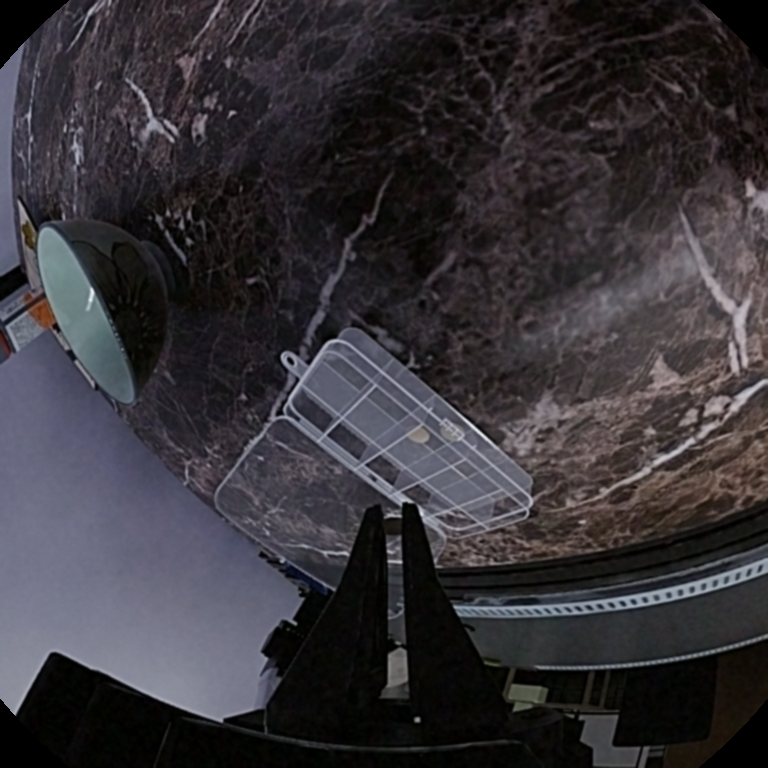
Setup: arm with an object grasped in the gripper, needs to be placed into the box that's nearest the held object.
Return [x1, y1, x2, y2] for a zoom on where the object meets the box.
[330, 380, 510, 560]
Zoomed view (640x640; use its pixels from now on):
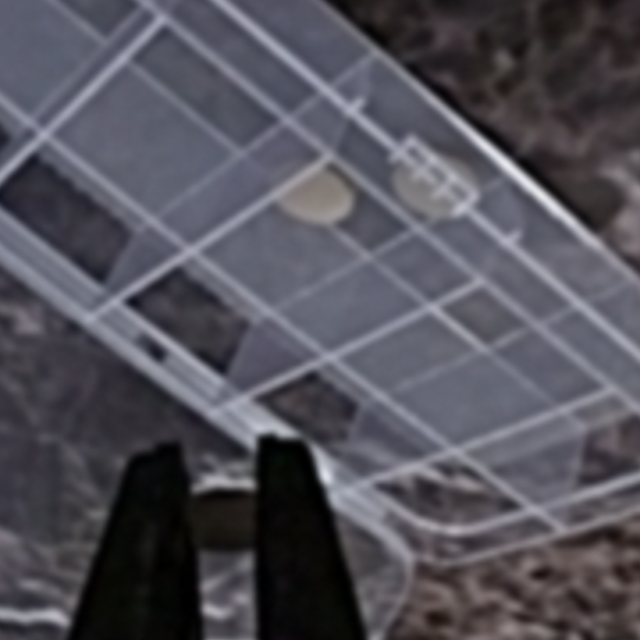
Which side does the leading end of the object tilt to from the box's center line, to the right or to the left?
left
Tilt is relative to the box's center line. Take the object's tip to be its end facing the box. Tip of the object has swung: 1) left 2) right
1
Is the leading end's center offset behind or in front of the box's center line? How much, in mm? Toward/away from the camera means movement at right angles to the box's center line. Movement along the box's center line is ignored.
behind, 0.4 mm
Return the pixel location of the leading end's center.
[227, 497]
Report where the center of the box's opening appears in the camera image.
[330, 266]
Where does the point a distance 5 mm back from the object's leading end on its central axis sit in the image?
[228, 538]
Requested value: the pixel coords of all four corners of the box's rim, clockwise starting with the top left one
[194, 252], [332, 158], [479, 279], [328, 355]
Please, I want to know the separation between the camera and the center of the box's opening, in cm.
15.5 cm
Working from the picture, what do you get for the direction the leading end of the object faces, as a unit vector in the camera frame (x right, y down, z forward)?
[0.00, -0.68, 0.73]
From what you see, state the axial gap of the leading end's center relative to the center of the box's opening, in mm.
35.1 mm
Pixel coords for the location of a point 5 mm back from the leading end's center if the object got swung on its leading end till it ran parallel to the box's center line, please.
[211, 534]
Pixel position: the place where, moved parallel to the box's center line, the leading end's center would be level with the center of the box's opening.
[328, 267]
